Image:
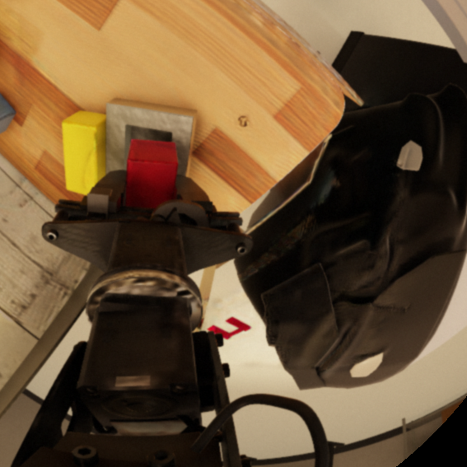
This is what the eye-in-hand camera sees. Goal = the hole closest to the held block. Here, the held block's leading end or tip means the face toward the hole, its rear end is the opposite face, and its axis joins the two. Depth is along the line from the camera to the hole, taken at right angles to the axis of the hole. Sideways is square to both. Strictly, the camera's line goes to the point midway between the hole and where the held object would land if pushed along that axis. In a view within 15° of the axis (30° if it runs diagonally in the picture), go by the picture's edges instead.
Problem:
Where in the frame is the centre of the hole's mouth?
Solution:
[145, 170]
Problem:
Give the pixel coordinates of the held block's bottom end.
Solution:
[149, 180]
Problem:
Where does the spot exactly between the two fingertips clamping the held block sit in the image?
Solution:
[149, 186]
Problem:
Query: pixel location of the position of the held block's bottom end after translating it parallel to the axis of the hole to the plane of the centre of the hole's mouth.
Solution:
[153, 173]
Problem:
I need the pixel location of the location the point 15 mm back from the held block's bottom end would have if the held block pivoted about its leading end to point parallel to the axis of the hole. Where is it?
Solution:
[142, 191]
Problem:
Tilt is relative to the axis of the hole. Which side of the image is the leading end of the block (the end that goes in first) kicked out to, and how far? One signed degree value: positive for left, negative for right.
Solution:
14°
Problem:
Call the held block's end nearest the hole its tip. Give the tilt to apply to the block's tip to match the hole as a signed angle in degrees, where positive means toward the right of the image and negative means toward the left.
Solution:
+14°
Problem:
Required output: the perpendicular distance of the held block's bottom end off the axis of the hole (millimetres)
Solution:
6.5
